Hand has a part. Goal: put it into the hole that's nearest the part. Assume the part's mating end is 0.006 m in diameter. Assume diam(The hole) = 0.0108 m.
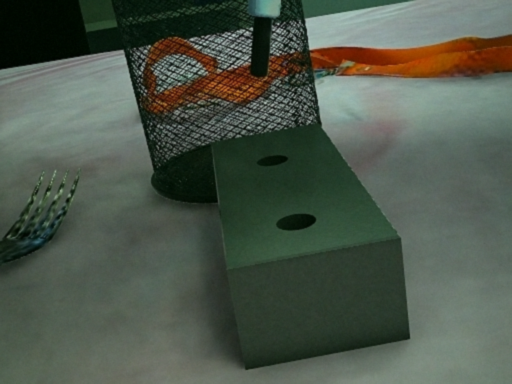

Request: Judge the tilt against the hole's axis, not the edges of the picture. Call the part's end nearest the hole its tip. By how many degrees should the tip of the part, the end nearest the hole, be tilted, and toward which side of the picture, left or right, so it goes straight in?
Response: 13° to the right
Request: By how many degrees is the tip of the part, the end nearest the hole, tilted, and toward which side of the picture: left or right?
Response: 13° to the left
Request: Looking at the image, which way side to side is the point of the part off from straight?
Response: Left
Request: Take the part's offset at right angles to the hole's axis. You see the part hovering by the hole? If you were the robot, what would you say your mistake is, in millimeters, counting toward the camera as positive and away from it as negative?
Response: +2.5 mm
